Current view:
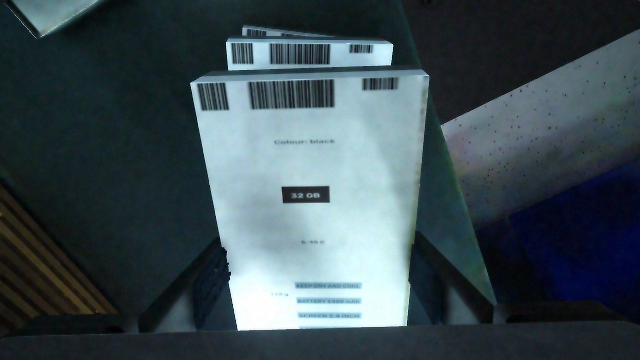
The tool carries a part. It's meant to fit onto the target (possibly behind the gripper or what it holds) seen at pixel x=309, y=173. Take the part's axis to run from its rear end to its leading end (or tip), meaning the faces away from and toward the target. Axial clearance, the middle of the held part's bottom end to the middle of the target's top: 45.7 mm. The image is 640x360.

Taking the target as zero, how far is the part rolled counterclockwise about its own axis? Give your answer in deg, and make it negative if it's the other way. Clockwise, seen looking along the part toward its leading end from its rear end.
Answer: 4
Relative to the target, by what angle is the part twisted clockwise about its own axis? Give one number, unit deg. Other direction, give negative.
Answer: -4
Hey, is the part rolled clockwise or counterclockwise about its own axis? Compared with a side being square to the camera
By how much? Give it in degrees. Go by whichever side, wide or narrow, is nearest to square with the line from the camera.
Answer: Counterclockwise, 7°
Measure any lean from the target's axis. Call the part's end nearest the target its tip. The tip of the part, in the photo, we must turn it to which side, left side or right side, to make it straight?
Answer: left
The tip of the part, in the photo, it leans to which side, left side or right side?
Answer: right
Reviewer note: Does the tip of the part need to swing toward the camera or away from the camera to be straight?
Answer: The tip needs to swing 5° toward the camera.
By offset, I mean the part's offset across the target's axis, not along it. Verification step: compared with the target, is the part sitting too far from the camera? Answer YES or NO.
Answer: YES
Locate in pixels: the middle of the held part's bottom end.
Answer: [319, 221]
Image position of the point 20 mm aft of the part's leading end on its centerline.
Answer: [316, 244]
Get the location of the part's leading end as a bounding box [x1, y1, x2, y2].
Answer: [210, 64, 416, 328]
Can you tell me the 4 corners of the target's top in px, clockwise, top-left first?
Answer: [224, 41], [394, 43], [367, 263], [245, 272]
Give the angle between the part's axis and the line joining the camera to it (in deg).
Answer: 33°
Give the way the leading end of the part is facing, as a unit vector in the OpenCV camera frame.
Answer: [0.05, -0.44, 0.90]
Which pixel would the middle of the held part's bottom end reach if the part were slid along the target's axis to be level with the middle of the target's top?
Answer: [309, 178]
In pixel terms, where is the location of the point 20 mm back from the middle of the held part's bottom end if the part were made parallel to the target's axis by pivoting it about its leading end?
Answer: [324, 245]
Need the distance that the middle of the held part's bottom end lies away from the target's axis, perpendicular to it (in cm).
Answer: 0.36 cm
